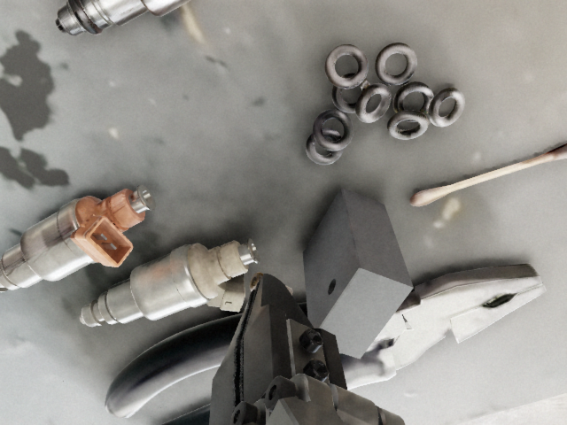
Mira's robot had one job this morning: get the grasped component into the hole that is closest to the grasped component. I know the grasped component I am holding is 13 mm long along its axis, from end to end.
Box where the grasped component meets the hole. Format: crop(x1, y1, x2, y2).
crop(220, 230, 370, 380)
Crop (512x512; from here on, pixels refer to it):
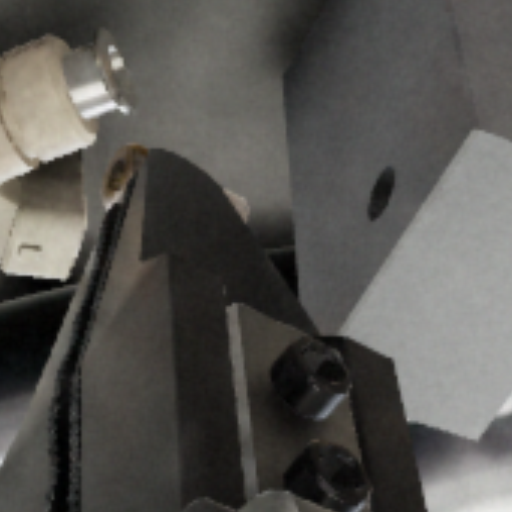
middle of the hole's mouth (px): (381, 193)
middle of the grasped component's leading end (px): (240, 219)
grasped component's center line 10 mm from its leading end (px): (149, 187)
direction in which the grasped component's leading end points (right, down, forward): [0.84, 0.36, 0.40]
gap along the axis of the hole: 14.8 mm
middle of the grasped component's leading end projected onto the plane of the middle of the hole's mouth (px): (381, 268)
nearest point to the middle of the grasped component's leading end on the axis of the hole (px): (246, 144)
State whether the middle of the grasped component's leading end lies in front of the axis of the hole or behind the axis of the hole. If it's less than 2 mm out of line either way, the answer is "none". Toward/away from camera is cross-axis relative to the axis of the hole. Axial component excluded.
in front
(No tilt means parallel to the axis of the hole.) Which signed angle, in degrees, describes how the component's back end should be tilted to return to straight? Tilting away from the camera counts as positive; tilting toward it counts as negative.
+10°
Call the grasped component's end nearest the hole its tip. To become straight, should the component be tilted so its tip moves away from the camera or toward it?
It should be tilted so its tip moves toward the camera.
